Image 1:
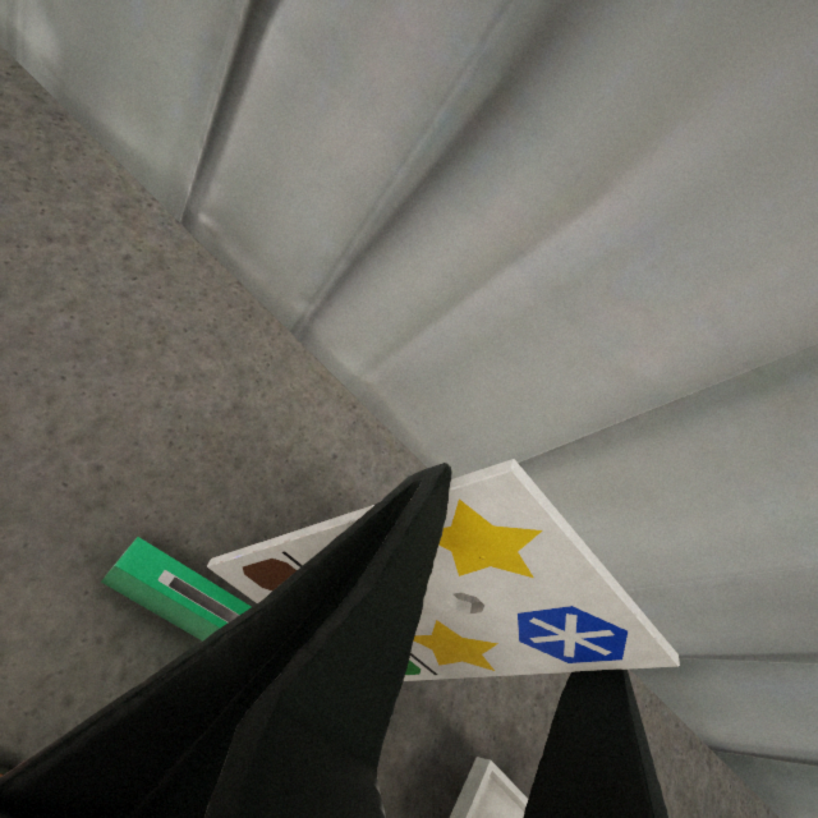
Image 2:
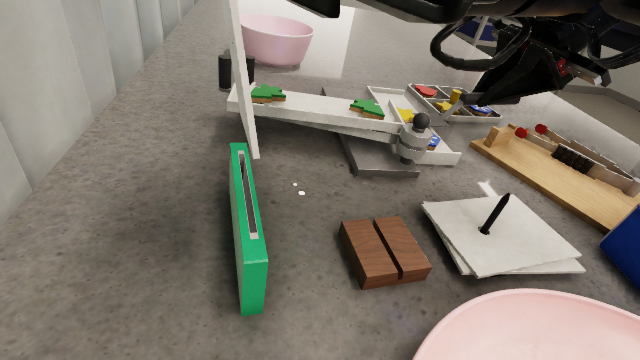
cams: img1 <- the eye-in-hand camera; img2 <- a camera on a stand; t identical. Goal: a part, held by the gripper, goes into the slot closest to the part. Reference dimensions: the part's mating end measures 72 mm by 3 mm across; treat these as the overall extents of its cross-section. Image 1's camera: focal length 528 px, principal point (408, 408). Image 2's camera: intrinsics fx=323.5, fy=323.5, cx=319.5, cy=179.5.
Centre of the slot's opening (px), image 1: (256, 632)
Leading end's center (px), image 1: (295, 625)
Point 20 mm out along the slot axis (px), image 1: (275, 629)
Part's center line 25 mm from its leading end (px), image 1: (347, 617)
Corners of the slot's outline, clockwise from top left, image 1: (174, 576), (335, 674), (330, 683), (168, 585)
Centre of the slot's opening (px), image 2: (246, 187)
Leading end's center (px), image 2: (248, 133)
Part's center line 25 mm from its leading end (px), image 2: (241, 85)
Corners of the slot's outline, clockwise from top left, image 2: (238, 154), (244, 154), (257, 232), (249, 233)
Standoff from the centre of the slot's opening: 3.78 cm
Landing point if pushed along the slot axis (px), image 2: (246, 187)
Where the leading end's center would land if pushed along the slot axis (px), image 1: (256, 631)

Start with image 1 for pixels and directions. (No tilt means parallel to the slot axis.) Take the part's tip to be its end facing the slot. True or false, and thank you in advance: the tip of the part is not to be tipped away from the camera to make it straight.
False

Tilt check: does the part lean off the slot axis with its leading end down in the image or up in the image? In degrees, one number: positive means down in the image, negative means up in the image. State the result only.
0

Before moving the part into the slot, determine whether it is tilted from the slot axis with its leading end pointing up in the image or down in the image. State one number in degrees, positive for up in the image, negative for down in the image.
0

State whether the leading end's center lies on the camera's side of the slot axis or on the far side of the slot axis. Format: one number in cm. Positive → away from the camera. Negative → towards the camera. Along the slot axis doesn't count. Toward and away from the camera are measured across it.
0.01

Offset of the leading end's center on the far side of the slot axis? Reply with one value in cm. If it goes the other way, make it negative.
0.01
